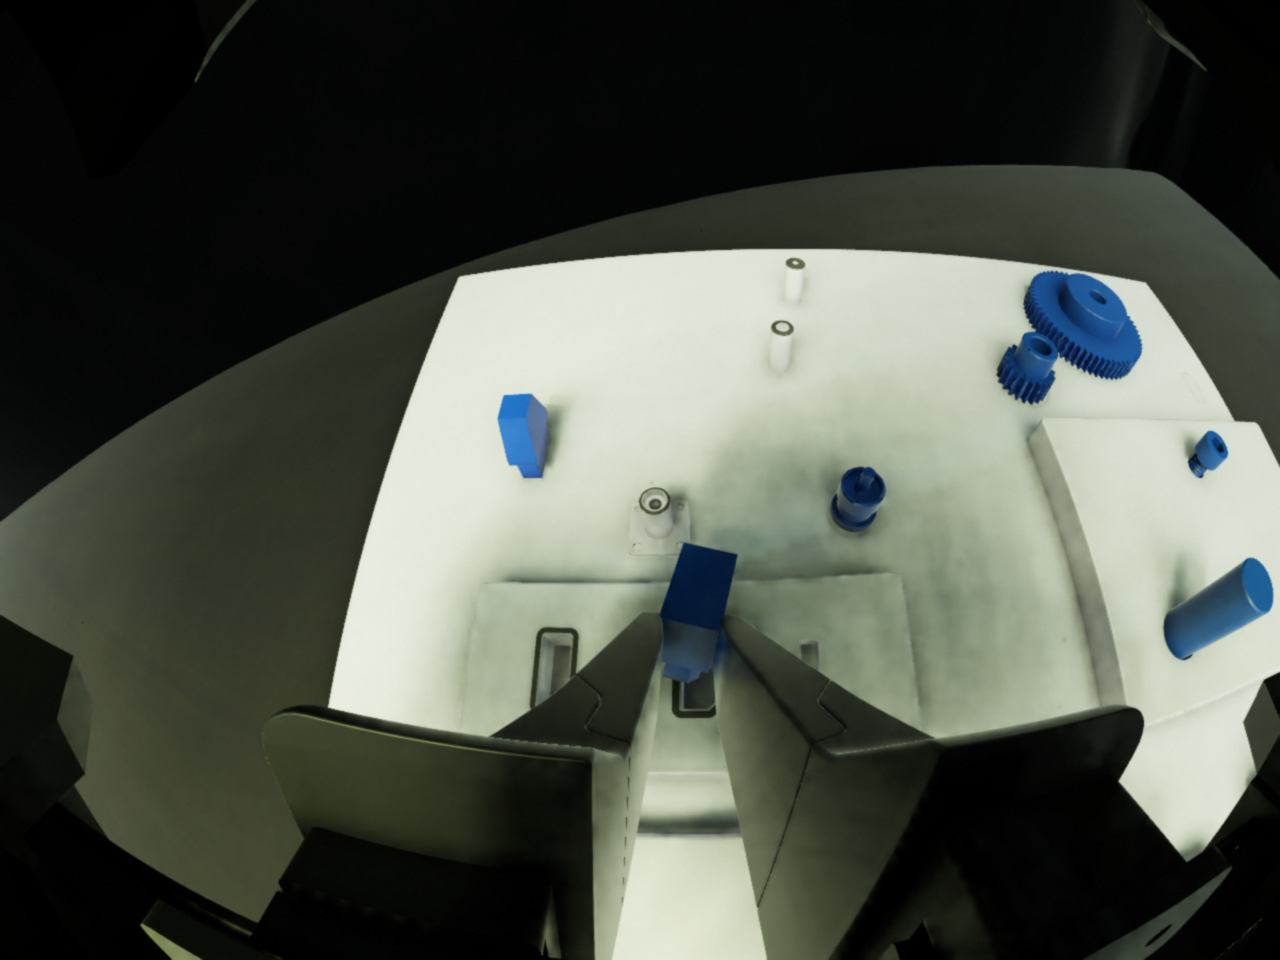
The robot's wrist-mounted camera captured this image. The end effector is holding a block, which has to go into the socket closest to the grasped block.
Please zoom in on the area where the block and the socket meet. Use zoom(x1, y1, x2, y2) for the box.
zoom(600, 560, 780, 740)
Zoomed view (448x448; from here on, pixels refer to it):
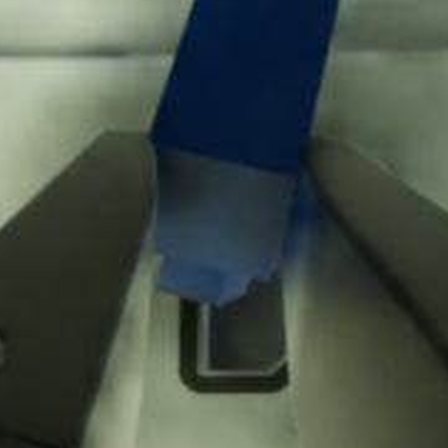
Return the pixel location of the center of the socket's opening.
[255, 277]
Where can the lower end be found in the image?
[218, 230]
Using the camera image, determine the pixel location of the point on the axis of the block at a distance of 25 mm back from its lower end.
[249, 69]
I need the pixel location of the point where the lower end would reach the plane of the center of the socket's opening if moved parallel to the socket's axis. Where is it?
[220, 242]
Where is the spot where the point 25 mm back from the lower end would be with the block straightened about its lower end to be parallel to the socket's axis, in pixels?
[208, 154]
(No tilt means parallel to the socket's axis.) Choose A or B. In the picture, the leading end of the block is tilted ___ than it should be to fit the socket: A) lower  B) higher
A
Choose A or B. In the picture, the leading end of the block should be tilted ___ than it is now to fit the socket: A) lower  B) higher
B
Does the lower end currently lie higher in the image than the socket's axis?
Yes
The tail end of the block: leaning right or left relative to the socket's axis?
Right
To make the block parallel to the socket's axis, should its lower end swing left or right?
Right
